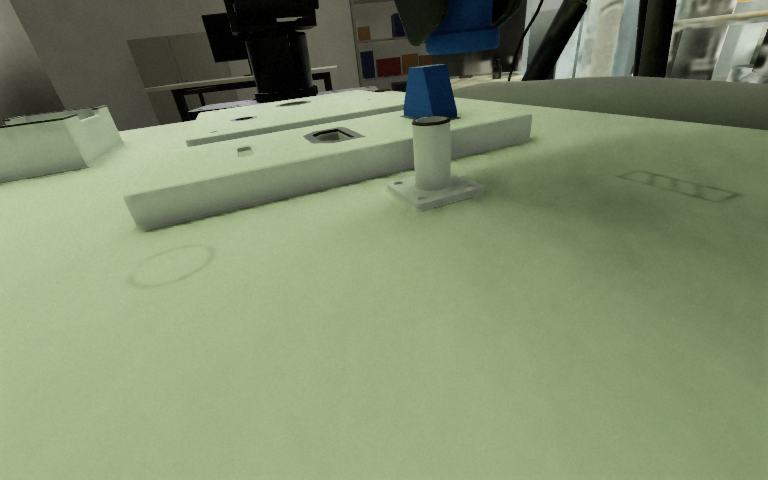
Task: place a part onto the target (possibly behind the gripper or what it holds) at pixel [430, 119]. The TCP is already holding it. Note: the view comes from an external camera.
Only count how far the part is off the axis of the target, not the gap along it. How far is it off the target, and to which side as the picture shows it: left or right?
7 mm to the right
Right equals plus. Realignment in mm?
-7 mm
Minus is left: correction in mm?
-7 mm
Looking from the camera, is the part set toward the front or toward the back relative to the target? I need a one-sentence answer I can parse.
It is set toward the back.
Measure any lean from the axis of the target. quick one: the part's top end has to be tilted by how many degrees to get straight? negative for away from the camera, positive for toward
-2°
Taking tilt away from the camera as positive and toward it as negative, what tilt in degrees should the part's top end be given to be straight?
+2°
